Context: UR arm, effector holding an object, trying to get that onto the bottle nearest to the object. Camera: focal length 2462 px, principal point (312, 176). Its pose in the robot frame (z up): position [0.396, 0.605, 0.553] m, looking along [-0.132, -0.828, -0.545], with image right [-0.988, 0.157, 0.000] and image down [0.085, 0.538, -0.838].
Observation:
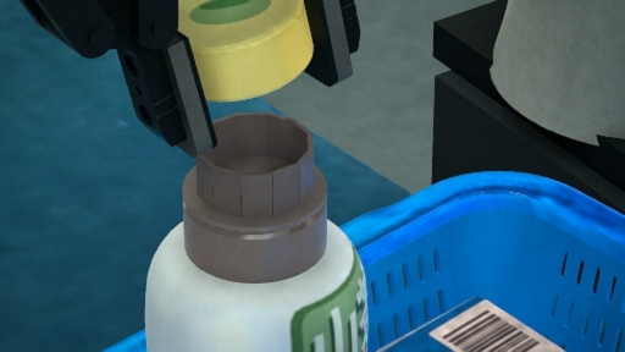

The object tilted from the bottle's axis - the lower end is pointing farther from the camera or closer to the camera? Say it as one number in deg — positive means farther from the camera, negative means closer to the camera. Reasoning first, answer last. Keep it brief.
Lower end at (243, 63)
10 mm back along its center line: (236, 33)
If it were straight, that would be at (242, 32)
The difference has a component of 0.2 px closer to the camera
At about 1.8 px/mm, that's 0.2 / 1.8 = 0.1 mm
Its upper end leans asin(0.1 / 10) = 1° that way, so its lower end points farther from the camera
Answer: 1
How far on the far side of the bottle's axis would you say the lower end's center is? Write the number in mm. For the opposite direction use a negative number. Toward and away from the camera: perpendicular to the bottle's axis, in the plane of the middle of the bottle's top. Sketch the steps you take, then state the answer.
Lower end at (243, 63), bottle at (254, 143)
Gap along the axis ≈ 27.3 mm
Pushed straight on, it lands at (244, 146)
Its miss has a component of 3.7 px closer to the camera
Scale that way ≈ 1.88 px/mm
Offset = 3.7 / 1.88 = 2.0 mm
Answer: -2.0
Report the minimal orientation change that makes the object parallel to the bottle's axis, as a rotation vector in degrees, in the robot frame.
[-1, -11, 0]
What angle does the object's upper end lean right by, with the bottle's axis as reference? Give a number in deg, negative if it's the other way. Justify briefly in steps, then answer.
Lower end at (243, 63)
10 mm back along its center line: (236, 33)
If it were straight, that would be at (242, 32)
The difference has a component of 6.9 px left
At about 3.63 px/mm, that's 6.9 / 3.63 = 1.9 mm
Its upper end leans asin(1.9 / 10) = 11° that way, so its lower end points right
Answer: -11
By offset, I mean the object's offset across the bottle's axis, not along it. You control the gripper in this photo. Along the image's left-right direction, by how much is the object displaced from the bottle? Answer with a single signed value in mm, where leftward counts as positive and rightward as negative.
+2.7 mm
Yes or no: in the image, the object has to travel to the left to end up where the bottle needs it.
No
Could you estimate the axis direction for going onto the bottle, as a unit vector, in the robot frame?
[0.00, 0.00, -1.00]
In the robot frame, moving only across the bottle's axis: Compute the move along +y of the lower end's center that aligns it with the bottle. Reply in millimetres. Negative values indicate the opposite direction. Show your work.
Move right ≈ 2.7 mm, along [-0.99, 0.13, 0.00]
Move farther from the camera ≈ 2.0 mm, along [-0.13, -0.99, 0.00]
y: 2.7 × 0.13 + 2.0 × -0.99 = -1.6 mm
Answer: -1.6
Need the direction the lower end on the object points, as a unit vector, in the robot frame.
[-0.19, 0.01, -0.98]
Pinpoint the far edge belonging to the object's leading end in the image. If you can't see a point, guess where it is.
(242, 27)
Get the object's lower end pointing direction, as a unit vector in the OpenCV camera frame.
[0.19, 0.81, 0.55]
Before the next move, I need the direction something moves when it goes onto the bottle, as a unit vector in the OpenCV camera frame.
[0.00, 0.84, 0.54]
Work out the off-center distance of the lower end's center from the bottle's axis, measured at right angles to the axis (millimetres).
3.4 mm
